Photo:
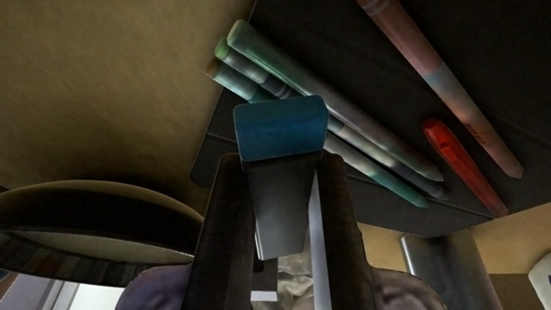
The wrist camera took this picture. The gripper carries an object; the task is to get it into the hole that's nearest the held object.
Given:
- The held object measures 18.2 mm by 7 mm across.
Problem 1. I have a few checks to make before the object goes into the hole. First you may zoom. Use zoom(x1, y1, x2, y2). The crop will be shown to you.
zoom(120, 70, 360, 310)
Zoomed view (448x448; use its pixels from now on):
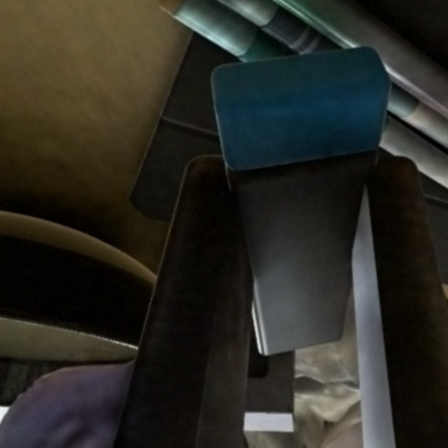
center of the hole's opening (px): [226, 353]
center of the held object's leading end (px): [299, 333]
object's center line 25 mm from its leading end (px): [299, 280]
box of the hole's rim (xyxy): [181, 329, 270, 378]
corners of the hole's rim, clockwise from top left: [188, 329], [270, 331], [267, 378], [181, 376]
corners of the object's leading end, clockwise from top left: [254, 326], [336, 310], [344, 341], [259, 359]
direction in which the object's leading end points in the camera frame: [0.01, 0.65, 0.76]
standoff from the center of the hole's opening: 0.0342 m
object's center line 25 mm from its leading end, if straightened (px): [298, 292]
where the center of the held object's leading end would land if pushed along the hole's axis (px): [299, 369]

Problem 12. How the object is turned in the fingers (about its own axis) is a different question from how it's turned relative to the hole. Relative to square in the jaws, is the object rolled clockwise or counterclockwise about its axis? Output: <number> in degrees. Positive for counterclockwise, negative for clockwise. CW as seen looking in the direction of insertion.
13.3

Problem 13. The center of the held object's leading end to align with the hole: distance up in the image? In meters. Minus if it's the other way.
0.0043

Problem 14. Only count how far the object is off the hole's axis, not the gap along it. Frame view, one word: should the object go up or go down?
up

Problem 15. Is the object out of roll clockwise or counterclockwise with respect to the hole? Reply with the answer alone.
counterclockwise

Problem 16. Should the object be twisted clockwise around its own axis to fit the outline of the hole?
yes

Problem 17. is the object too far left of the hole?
no

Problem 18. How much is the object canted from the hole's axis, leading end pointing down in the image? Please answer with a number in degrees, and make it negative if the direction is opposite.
5.0

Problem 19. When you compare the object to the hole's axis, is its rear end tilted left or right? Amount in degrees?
0.3° right
